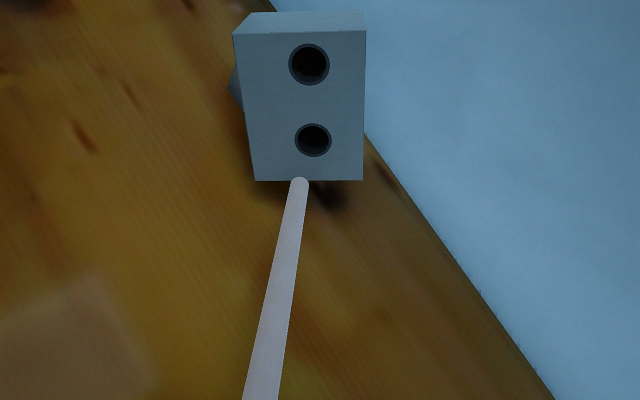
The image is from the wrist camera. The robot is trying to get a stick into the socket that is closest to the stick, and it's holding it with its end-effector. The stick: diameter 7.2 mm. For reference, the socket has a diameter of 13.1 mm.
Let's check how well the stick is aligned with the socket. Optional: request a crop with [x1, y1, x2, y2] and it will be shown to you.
[210, 80, 360, 230]
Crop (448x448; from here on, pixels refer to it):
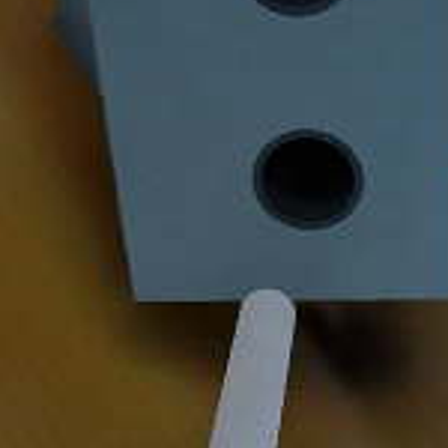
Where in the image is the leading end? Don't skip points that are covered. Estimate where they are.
(268, 311)
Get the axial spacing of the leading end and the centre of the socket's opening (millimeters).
20.1 mm
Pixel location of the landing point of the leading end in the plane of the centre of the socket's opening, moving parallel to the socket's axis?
(281, 235)
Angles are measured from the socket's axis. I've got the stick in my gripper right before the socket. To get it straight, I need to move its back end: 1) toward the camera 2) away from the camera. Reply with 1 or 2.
2
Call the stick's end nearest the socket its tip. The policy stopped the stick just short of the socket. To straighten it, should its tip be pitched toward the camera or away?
Its tip should be pitched toward the camera.
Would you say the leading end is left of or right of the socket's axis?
Left
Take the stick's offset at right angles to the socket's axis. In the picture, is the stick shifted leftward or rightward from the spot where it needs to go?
It's shifted leftward.
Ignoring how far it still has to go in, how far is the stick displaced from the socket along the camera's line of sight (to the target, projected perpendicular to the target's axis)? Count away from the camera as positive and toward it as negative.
+9.4 mm
